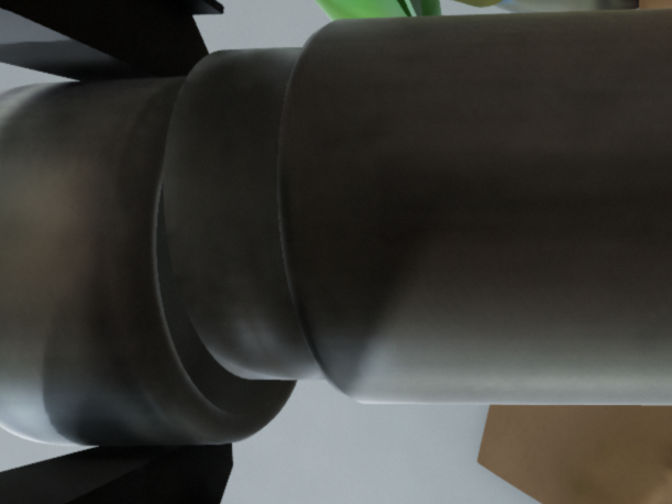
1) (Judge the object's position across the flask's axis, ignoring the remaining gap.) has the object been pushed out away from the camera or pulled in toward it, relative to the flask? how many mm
pushed out away from the camera, 2.6 mm

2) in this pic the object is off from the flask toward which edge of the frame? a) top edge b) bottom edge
b

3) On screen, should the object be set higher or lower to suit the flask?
higher
